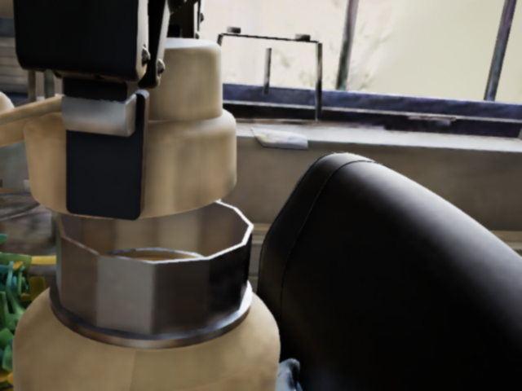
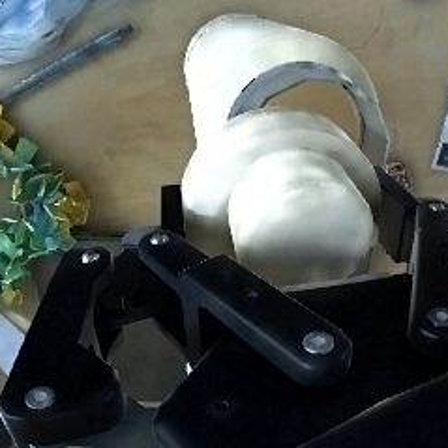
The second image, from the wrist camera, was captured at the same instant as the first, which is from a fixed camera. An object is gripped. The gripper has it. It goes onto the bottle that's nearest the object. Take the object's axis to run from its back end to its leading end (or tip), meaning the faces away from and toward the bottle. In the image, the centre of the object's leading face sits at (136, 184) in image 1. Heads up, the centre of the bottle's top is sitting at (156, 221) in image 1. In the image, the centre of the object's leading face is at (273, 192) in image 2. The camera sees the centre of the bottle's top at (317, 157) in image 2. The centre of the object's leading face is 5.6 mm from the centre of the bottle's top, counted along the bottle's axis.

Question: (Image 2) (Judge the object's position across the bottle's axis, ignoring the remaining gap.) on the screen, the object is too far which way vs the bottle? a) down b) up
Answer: a
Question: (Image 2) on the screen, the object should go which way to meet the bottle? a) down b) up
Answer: b
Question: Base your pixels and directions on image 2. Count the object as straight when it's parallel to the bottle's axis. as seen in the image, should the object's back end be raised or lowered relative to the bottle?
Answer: it should be raised.
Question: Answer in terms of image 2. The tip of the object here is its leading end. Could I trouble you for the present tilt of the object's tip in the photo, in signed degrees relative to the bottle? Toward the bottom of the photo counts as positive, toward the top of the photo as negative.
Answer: -5°
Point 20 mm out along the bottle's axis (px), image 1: (159, 162)
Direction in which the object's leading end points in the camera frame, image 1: [-0.01, 0.95, 0.32]
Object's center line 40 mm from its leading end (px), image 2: (299, 257)
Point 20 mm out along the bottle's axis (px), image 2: (333, 177)
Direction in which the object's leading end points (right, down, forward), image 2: [-0.04, -0.45, 0.89]
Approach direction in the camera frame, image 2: [-0.04, -0.36, 0.93]
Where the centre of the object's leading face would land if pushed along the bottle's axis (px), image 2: (270, 186)
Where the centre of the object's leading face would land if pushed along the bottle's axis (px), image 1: (136, 199)
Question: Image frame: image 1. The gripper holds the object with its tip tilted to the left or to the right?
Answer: The tip is tilted to the right.
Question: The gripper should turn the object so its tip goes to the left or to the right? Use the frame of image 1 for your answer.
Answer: So the tip goes to the left.
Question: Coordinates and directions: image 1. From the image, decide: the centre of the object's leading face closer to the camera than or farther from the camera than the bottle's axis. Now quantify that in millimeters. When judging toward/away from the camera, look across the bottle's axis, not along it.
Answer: Farther, 20 mm
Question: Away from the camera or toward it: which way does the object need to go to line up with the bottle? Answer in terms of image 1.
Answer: toward
